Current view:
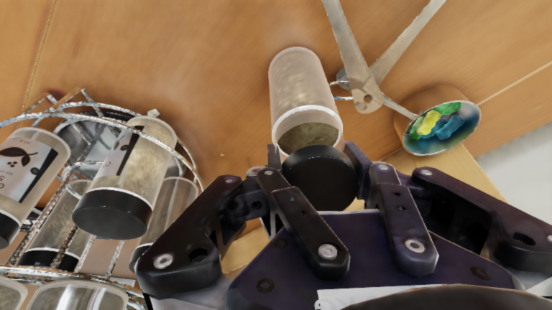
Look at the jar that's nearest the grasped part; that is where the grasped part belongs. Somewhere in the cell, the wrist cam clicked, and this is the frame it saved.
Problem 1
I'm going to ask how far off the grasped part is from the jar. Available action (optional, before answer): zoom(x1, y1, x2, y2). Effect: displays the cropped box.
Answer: zoom(250, 80, 380, 210)
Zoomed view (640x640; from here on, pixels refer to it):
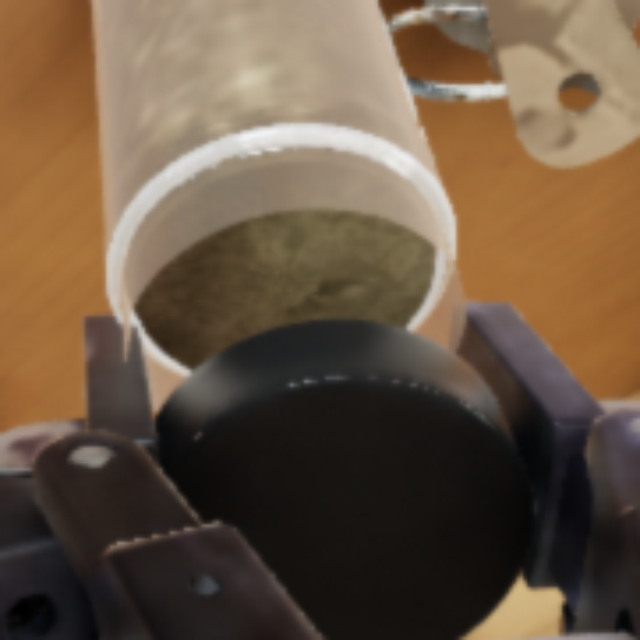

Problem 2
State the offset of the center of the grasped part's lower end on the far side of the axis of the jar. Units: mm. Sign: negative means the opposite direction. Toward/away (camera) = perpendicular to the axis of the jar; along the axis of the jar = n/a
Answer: 15.7

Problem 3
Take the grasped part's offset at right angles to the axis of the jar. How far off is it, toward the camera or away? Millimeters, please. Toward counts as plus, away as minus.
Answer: -15.7 mm

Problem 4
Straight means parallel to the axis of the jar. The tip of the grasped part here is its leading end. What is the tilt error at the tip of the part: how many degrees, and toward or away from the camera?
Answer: 15° away from the camera

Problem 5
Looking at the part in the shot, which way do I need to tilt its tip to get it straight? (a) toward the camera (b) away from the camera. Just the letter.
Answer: a

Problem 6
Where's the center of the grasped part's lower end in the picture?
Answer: (322, 477)

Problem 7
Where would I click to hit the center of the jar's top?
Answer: (283, 283)

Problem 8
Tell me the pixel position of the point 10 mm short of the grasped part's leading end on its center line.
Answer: (334, 529)

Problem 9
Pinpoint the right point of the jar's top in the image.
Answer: (436, 252)

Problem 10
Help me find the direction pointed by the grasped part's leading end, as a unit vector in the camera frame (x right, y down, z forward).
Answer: [0.00, -0.52, 0.85]

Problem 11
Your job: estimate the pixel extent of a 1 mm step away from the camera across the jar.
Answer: 5.9

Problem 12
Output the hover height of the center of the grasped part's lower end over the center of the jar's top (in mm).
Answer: 18.4 mm

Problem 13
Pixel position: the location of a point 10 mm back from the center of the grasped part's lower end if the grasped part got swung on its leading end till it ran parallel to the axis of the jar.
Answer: (336, 545)

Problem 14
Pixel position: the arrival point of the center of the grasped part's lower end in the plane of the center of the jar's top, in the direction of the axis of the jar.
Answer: (301, 367)
